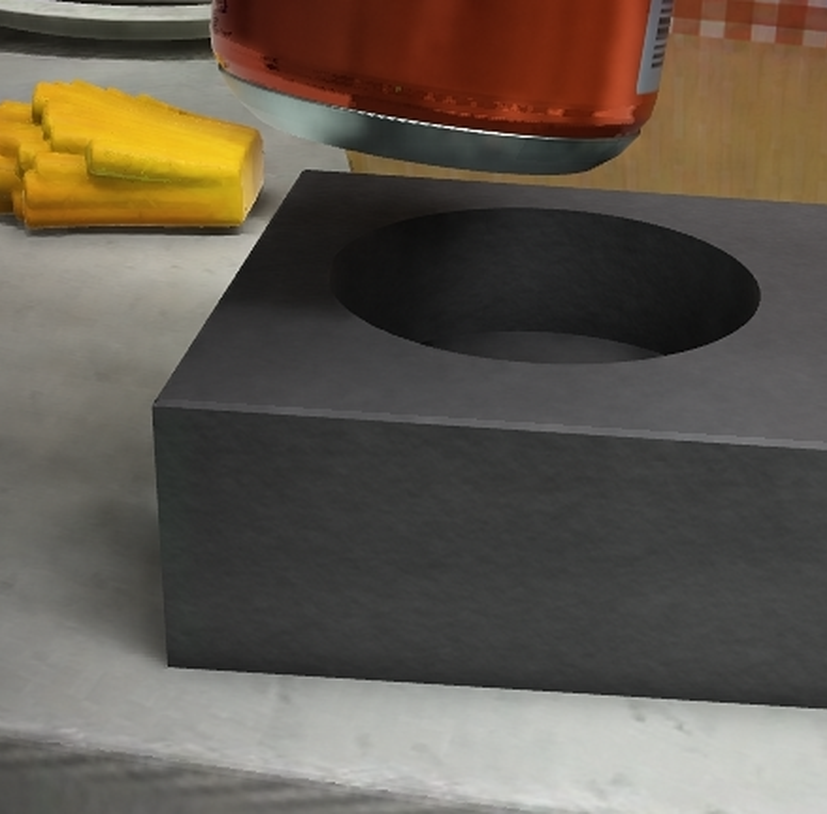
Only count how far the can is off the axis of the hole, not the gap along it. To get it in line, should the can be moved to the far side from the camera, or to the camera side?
To the far side from the camera, 2.1 mm.
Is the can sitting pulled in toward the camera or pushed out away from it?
Pulled in toward the camera, 2.1 mm.
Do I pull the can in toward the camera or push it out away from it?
Push it out away from the camera, 2.1 mm.
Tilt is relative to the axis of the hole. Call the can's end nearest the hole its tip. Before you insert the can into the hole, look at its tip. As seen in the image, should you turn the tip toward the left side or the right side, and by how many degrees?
The right side, 6 degrees
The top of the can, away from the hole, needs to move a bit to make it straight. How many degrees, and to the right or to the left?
6° to the left
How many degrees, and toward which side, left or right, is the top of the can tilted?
6 degrees, right
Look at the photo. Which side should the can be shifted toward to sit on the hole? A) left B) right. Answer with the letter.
B
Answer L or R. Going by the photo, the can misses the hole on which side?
L
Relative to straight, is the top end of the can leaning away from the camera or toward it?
It leans 8 degrees away from the camera.
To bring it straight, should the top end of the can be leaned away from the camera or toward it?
Lean it 8 degrees toward the camera.
